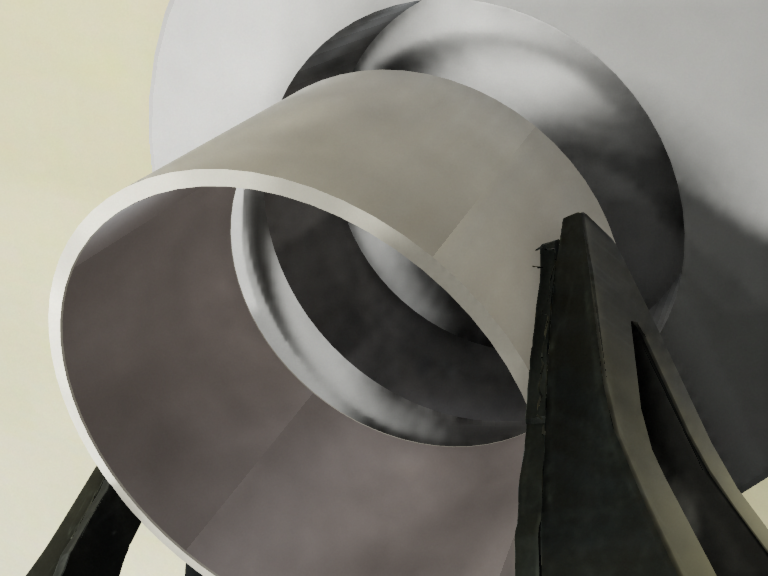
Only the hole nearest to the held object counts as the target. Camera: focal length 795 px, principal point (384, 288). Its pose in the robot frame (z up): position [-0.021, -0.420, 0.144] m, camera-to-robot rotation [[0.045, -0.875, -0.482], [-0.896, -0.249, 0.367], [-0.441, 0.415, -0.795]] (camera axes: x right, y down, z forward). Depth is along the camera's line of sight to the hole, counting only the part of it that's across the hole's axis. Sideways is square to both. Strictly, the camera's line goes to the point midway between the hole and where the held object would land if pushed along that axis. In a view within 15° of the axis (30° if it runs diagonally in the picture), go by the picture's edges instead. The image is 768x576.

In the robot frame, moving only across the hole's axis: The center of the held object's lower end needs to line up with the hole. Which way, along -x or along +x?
+x
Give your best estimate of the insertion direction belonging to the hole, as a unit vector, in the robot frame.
[0.00, 0.00, -1.00]
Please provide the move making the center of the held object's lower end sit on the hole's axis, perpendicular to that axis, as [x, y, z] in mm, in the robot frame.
[10.9, -6.8, 0.0]
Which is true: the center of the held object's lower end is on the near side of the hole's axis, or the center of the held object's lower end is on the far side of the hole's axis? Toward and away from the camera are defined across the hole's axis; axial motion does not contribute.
Far side
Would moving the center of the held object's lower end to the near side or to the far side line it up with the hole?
Near side
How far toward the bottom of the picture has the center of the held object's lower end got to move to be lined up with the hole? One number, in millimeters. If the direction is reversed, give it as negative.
-0.9
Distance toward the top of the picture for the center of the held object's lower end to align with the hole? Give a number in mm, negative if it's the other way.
0.9
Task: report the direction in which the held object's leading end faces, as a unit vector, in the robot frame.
[0.04, 0.06, -1.00]
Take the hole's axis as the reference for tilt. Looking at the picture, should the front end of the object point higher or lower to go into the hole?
lower
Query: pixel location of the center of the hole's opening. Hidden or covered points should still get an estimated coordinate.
(449, 232)
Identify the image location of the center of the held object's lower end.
(404, 283)
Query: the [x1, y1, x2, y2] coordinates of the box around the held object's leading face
[221, 69, 623, 454]
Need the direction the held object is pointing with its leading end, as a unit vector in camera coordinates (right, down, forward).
[0.39, -0.46, 0.80]
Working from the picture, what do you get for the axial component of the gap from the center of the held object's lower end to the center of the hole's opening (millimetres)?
3.7 mm
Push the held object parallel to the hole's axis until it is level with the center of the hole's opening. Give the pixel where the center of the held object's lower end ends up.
(412, 275)
